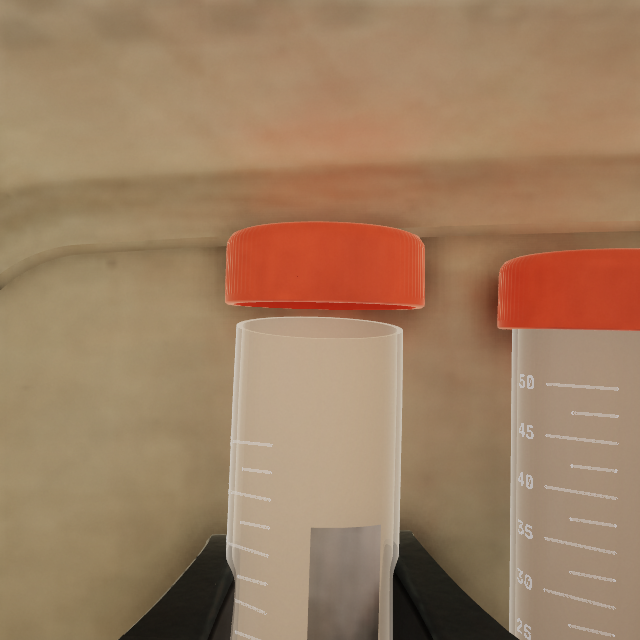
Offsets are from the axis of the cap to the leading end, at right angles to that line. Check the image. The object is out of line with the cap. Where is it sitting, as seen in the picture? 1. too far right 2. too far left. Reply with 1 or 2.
2
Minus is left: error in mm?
-1 mm
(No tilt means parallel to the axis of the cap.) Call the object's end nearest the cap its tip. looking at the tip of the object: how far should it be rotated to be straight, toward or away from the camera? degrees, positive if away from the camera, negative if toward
-7.3°
